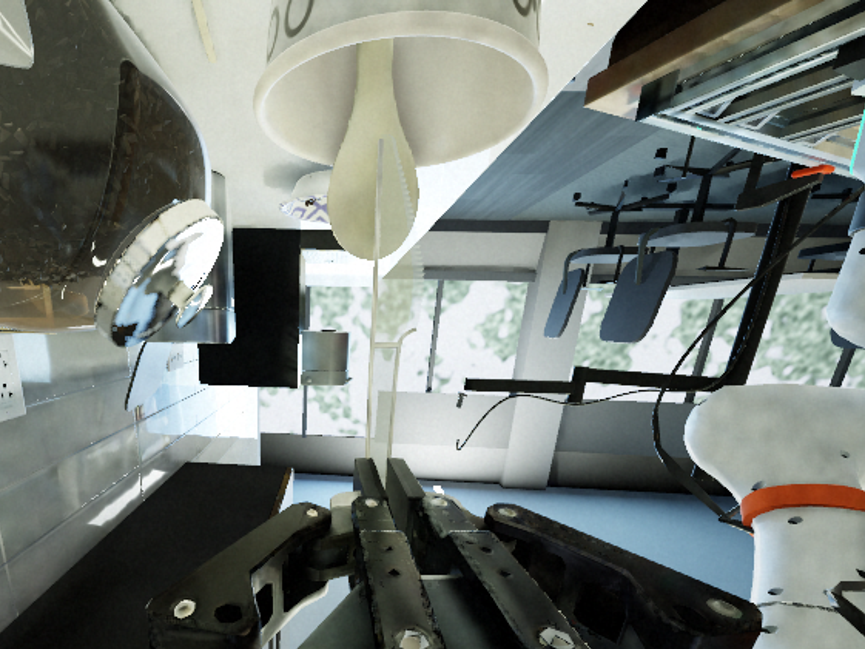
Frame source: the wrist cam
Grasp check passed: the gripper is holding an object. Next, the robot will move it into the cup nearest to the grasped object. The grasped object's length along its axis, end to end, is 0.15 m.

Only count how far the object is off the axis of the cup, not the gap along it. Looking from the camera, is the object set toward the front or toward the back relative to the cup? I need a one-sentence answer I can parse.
It is set toward the back.
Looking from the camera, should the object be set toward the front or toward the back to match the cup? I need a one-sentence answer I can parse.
It should be set toward the front.
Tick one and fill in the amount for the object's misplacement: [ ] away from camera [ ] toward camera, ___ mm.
Away from camera, 4.8 mm
